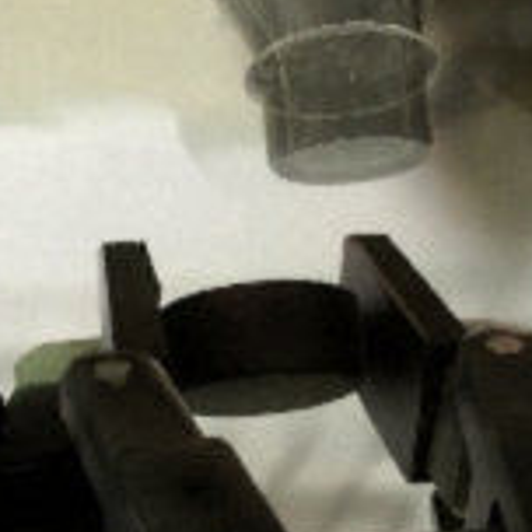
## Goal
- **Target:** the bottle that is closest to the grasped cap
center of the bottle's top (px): (351, 163)
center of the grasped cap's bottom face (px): (256, 312)
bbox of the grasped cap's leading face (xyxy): [153, 278, 358, 340]
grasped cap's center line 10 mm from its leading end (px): (262, 378)
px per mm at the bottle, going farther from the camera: 2.0
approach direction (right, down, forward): [-0.03, -0.95, 0.31]
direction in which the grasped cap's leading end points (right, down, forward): [-0.05, -0.90, 0.43]
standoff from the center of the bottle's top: 19 mm
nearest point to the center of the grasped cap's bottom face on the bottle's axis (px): (364, 294)
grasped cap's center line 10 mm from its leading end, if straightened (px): (260, 380)
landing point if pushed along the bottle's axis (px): (247, 186)
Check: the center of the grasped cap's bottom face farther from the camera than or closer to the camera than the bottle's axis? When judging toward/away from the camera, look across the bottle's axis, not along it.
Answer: farther
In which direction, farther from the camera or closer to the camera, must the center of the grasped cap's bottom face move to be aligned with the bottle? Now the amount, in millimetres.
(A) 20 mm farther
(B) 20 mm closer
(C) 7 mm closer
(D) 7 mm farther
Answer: C
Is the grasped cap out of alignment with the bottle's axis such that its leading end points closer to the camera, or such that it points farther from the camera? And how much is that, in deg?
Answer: farther, 6.9°
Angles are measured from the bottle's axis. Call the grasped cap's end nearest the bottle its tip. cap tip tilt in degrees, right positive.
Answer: -2.2
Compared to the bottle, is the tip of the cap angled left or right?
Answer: Left.
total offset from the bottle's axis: 17 mm
